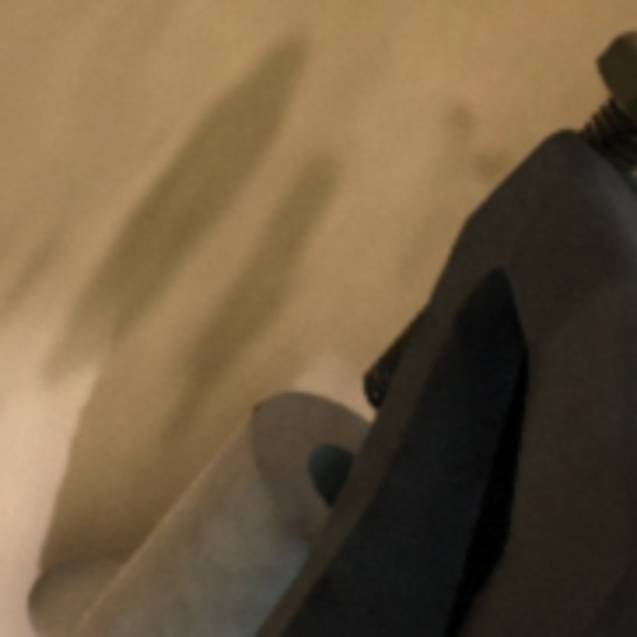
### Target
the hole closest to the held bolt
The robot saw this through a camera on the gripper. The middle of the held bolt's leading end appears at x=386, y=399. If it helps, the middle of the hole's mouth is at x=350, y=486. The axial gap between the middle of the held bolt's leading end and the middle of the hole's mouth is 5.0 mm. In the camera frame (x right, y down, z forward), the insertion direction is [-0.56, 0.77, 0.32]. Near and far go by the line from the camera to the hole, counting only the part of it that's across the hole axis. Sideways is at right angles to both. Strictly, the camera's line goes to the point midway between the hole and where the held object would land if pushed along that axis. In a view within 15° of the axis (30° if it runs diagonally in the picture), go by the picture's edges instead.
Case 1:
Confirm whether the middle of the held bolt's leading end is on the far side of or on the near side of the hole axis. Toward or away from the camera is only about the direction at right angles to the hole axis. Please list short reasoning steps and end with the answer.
Leading end at x=386, y=399, hole at x=350, y=486
Gap along the axis ≈ 5.0 mm
Pushed straight in, it lands at x=354, y=436
Its miss has a component of 38.3 px to the far side
Scale that way ≈ 6.11 px/mm
Offset = 38.3 / 6.11 = 6.3 mm
Final answer: far side
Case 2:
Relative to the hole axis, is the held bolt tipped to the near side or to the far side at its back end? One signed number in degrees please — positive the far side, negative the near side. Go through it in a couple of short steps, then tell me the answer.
If it were straight, the held bolt would be seen about 61° from end-on
It's seen about 57° from end-on
Its back end leans 61 - 57 = 4° to the near side, so its leading end points to the far side
Final answer: -4
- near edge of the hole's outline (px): x=331, y=509
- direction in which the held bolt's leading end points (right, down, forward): [-0.55, 0.75, 0.38]
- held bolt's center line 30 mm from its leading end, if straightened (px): x=594, y=157
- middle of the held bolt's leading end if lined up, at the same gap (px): x=384, y=447
